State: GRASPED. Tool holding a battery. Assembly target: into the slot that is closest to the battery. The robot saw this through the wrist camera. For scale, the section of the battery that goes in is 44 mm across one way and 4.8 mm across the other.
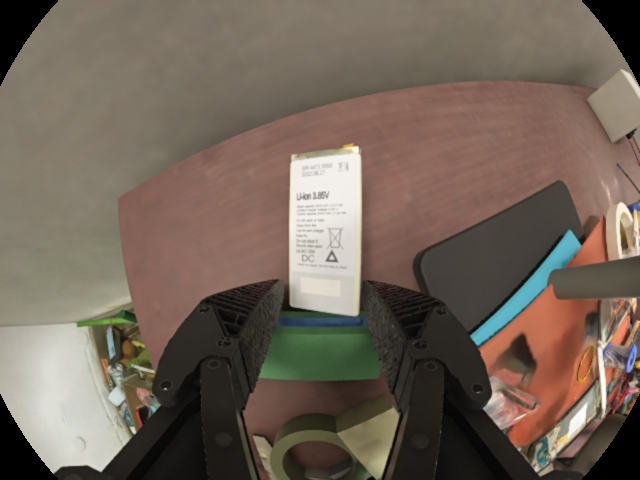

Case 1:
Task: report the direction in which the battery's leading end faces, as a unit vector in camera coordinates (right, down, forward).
[-0.01, 1.00, 0.04]

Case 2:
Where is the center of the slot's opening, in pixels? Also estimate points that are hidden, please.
(321, 322)

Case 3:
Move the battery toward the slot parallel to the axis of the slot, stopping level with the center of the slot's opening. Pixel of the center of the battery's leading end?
(322, 322)

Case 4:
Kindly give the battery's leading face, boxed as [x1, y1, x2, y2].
[288, 305, 359, 317]

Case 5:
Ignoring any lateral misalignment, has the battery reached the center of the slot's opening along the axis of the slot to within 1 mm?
No

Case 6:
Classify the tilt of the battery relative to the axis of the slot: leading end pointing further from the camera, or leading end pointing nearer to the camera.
Nearer

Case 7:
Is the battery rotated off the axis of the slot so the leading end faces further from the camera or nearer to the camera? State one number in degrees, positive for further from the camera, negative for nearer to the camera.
-9

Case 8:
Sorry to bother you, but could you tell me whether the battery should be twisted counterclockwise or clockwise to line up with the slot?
Counterclockwise

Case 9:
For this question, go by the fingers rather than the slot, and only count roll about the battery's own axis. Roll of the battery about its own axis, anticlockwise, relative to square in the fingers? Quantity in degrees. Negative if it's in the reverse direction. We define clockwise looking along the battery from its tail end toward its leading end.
-24

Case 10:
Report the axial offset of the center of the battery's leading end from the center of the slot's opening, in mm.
7.7 mm

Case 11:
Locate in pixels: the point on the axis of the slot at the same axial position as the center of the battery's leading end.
(321, 311)

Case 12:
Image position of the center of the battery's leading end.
(322, 311)
